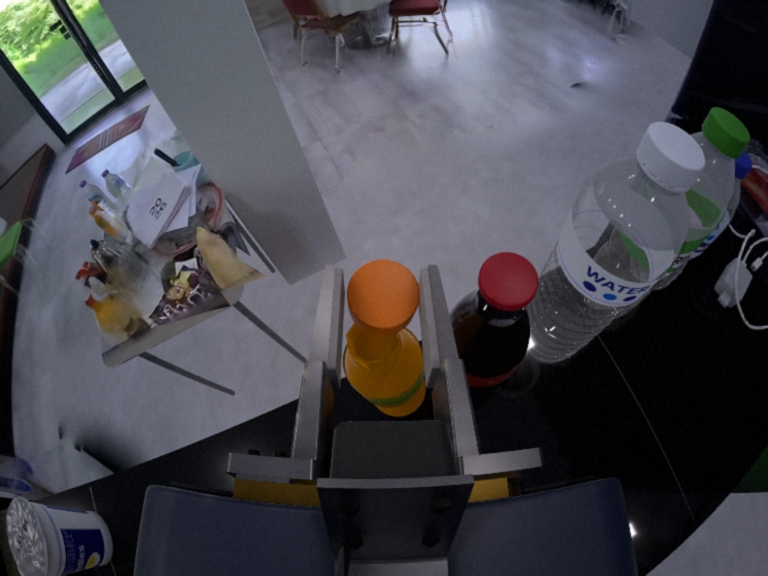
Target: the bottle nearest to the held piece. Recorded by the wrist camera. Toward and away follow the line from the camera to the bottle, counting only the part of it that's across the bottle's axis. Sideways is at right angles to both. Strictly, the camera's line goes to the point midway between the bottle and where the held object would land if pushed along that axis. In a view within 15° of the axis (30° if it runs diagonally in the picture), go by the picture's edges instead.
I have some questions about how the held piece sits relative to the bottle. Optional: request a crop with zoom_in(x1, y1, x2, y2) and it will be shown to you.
zoom_in(300, 250, 460, 410)
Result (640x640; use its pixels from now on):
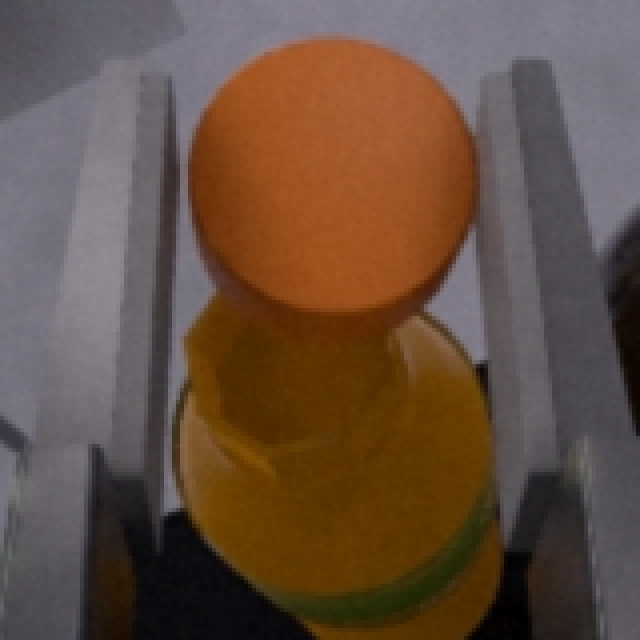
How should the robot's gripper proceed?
Swing the held piece's top 6° to the left and 12° away from the viewer, pivoting on its lower end. Shift the held piece 11.1 mm to the left and 10.5 mm toward the viewer. Then guide it straight on.
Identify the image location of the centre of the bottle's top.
(287,354)
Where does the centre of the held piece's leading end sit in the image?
(328,213)
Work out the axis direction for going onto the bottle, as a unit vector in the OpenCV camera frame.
[0.13, 0.44, 0.89]
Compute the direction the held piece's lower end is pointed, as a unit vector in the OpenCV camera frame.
[-0.04, 0.30, 0.95]
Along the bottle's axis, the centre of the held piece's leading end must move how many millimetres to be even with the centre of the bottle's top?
11.3 mm
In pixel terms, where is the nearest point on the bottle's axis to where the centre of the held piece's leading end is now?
(272,324)
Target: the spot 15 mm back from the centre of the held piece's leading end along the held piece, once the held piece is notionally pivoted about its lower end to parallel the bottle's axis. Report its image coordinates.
(310,158)
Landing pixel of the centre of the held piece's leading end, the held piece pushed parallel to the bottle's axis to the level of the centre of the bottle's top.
(339,248)
